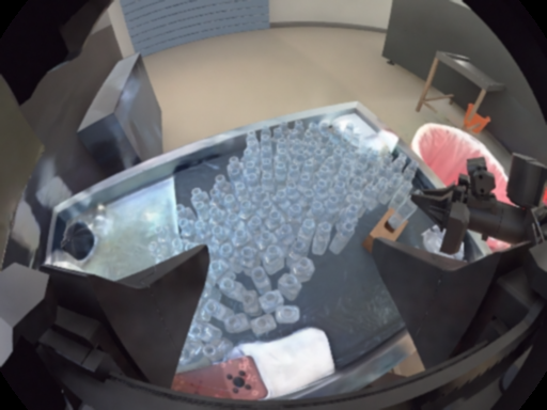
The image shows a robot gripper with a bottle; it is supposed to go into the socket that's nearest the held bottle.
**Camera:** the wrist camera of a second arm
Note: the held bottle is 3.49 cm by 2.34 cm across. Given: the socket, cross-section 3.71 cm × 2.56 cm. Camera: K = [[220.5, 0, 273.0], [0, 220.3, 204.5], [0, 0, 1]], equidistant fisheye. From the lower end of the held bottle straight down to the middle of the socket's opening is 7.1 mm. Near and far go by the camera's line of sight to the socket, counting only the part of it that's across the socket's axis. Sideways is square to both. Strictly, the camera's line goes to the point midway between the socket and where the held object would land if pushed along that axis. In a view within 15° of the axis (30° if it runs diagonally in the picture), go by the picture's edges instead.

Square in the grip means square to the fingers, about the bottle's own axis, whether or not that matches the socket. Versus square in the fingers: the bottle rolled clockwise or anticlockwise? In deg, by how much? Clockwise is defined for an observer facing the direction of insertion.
1° anticlockwise
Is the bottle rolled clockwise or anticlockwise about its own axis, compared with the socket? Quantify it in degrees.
2° clockwise
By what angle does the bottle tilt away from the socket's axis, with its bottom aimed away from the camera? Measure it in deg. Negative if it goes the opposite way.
-16
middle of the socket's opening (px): (392, 224)
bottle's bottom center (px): (393, 222)
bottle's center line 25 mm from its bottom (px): (401, 214)
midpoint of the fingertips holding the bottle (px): (412, 195)
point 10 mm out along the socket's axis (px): (394, 221)
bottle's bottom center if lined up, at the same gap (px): (393, 222)
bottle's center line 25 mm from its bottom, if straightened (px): (399, 215)
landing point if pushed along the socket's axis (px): (392, 224)
